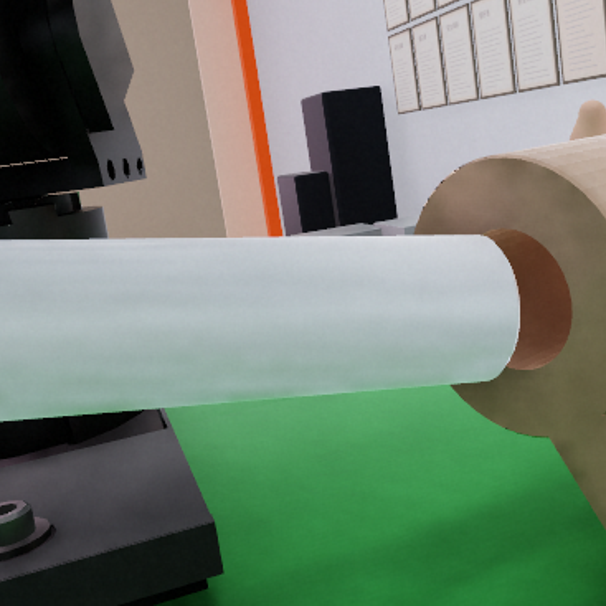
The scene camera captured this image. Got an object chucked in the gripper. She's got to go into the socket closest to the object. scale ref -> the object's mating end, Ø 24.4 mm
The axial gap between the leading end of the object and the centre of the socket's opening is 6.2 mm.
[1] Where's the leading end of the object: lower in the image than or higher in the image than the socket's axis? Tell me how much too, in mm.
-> higher, 0.2 mm
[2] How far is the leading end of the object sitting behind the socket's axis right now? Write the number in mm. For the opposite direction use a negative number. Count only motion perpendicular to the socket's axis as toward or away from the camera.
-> -0.1
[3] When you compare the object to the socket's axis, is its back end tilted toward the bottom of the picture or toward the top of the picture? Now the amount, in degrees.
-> up, 15.4 degrees
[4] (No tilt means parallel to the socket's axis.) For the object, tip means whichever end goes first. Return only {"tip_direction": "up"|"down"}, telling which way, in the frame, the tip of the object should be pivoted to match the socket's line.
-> {"tip_direction": "up"}
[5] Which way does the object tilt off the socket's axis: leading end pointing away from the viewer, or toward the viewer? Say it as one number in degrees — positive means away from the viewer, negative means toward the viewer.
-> -18.0
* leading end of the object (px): (487, 307)
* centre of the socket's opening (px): (510, 300)
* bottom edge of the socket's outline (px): (536, 368)
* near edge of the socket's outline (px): (566, 279)
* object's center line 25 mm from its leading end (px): (346, 314)
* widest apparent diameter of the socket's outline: 145 px
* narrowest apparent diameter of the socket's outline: 111 px
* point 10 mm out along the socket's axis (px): (472, 314)
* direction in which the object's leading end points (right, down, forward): [0.93, -0.03, 0.36]
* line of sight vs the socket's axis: 41.0 degrees
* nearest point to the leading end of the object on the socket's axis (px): (487, 308)
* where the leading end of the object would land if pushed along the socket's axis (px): (510, 299)
